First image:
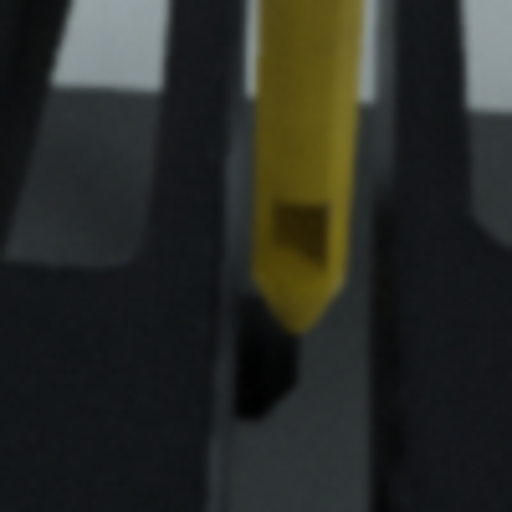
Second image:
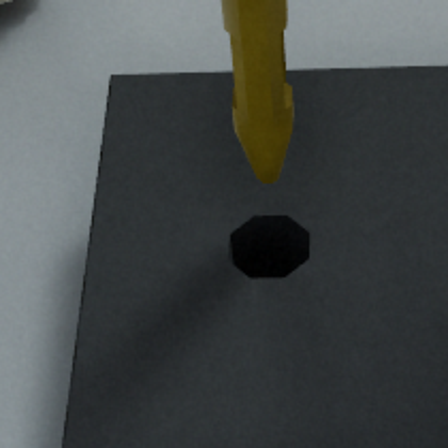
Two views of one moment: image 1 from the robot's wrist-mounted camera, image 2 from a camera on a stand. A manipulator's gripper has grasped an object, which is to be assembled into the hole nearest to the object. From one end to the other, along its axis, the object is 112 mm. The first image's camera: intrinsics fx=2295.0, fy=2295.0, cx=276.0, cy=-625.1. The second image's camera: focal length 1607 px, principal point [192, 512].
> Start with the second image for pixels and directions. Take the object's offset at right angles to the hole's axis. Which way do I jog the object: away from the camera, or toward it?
toward
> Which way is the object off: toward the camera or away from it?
Away from the camera, 4.6 mm.
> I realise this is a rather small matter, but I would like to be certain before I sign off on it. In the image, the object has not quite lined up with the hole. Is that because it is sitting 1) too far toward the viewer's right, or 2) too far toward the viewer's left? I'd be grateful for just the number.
1
